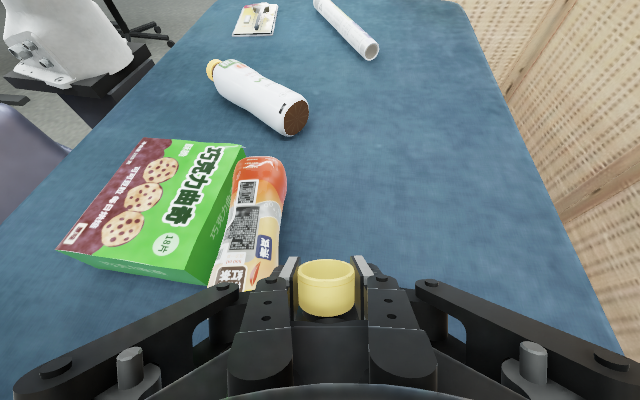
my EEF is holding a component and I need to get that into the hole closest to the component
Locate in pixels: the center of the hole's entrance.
(330, 310)

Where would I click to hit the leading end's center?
(326, 302)

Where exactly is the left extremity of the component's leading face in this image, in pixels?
(298, 302)

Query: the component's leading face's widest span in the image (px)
56 px

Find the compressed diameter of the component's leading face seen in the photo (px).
29 px

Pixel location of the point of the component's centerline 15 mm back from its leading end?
(325, 275)

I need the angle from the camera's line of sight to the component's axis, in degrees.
62 deg

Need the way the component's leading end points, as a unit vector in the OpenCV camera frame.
[0.02, 0.99, 0.10]

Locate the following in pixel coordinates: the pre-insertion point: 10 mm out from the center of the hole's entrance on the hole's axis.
(330, 292)

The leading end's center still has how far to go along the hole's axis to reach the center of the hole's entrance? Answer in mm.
5.6 mm

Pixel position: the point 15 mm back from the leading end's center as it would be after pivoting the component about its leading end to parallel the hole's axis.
(325, 274)

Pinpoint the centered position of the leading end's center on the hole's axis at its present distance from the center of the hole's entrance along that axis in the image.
(330, 300)

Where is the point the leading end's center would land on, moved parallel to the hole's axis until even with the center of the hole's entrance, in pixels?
(326, 312)

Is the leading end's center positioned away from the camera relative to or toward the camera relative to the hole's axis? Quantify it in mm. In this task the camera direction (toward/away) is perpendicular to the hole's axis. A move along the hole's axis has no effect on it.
toward, 1.6 mm

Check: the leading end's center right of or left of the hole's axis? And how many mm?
left, 2.3 mm

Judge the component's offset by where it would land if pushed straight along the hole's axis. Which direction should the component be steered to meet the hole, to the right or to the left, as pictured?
It should be steered to the right.

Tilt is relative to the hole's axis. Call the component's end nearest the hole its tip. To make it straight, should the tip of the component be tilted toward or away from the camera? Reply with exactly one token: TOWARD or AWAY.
TOWARD

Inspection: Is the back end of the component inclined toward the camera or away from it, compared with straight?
The back end is inclined 6° toward the camera.
